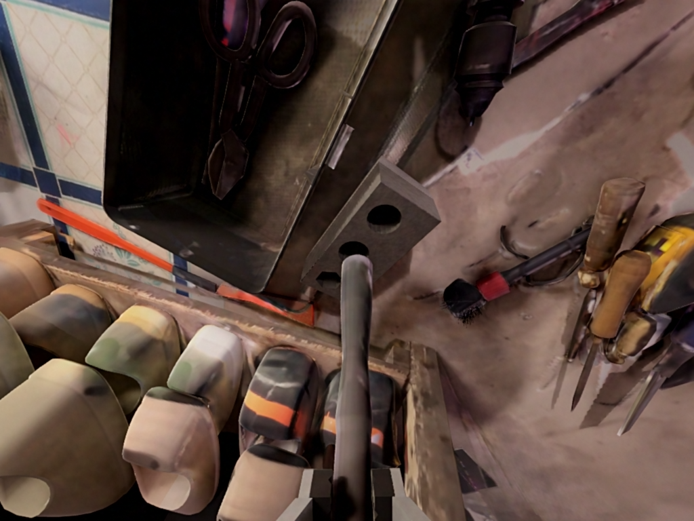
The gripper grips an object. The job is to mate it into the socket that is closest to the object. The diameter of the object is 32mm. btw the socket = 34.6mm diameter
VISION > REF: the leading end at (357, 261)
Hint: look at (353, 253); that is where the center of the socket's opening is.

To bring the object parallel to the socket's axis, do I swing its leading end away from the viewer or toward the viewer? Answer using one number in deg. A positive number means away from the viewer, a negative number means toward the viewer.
-2.1
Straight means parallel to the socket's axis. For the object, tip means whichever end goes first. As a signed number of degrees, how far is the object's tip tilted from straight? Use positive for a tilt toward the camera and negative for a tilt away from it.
-2.1°
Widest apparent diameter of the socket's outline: 31 px
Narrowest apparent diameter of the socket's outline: 23 px
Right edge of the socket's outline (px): (369, 253)
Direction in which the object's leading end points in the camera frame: [0.04, -0.65, 0.76]
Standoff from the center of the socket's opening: 13.1 mm
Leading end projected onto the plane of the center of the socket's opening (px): (357, 253)
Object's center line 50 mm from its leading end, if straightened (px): (356, 297)
